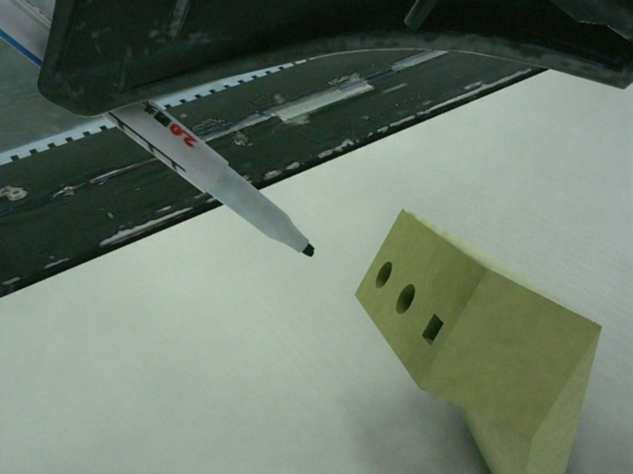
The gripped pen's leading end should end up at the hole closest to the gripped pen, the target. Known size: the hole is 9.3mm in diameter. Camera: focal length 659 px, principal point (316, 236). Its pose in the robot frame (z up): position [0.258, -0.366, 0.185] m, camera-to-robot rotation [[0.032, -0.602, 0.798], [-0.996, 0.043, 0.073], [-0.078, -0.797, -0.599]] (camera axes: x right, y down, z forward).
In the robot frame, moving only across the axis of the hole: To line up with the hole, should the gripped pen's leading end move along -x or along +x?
-x
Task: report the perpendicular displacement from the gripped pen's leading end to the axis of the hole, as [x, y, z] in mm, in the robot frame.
[-0.7, -0.1, 0.1]
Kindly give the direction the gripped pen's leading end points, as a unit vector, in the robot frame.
[-0.12, -0.70, -0.70]
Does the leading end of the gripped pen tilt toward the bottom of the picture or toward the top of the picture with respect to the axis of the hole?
down
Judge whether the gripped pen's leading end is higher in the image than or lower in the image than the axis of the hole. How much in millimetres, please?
0 mm
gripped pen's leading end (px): (314, 255)
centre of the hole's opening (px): (405, 299)
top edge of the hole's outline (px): (412, 284)
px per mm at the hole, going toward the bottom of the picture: 3.6
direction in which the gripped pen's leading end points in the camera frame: [0.75, 0.60, 0.27]
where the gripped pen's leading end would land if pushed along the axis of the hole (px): (404, 297)
